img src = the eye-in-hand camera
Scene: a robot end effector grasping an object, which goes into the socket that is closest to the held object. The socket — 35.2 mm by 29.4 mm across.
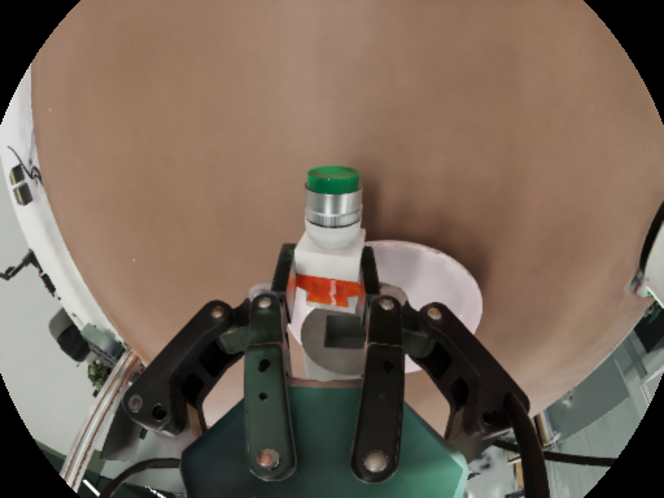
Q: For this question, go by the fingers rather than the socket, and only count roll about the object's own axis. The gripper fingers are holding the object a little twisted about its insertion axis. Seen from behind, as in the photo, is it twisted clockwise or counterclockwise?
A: Clockwise

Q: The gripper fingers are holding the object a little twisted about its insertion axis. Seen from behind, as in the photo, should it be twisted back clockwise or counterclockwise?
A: Counterclockwise

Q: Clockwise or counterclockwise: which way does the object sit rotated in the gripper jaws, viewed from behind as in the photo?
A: Clockwise

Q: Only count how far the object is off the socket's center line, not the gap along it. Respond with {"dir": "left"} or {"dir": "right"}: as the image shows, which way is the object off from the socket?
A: {"dir": "left"}

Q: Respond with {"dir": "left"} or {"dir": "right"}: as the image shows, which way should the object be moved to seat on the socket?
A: {"dir": "right"}

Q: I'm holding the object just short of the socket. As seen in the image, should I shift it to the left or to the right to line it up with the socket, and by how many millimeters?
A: To the right, 13.2 mm

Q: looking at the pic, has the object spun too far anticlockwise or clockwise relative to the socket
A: clockwise

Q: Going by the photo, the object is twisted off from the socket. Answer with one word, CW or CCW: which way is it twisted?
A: CW
